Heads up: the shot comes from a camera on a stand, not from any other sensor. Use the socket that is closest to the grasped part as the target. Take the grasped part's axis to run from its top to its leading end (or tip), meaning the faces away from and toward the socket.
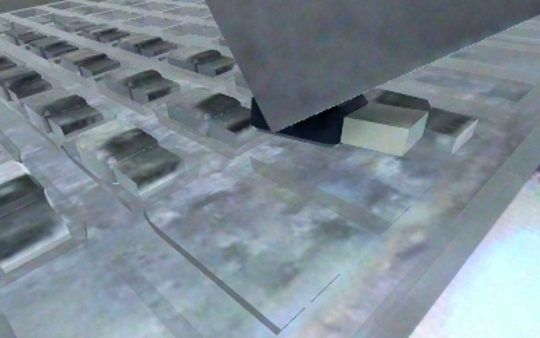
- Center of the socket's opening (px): (336, 161)
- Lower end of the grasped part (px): (329, 135)
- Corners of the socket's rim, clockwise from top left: (243, 152), (299, 121), (444, 172), (391, 223)
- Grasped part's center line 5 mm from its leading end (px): (333, 109)
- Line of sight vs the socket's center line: 58°
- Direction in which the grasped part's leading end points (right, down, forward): [0.00, 0.88, 0.48]
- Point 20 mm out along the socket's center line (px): (347, 63)
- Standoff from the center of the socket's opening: 7 mm
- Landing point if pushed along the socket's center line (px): (326, 167)
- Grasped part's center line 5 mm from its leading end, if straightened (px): (332, 111)

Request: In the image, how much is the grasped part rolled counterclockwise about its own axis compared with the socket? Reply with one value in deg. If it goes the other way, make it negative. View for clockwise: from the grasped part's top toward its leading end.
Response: 9

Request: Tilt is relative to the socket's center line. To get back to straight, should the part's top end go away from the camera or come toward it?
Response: Toward

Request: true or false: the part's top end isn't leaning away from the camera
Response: false

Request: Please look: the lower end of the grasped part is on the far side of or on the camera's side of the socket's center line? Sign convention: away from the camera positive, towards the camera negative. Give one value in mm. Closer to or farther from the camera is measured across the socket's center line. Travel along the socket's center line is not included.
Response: -3

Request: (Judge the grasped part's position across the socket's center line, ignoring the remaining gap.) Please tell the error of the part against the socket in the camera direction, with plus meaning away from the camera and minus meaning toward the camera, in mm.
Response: -3 mm

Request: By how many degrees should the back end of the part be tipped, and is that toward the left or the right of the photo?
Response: 2°, toward the left.

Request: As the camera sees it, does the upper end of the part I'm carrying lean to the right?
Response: Yes

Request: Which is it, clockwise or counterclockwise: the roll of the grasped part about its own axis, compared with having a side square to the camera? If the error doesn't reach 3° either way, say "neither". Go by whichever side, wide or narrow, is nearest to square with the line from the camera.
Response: Clockwise

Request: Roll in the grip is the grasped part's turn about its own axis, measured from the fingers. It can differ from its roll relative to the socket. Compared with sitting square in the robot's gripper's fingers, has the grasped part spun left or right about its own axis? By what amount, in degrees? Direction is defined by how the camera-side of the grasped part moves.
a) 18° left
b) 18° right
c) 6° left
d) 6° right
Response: a
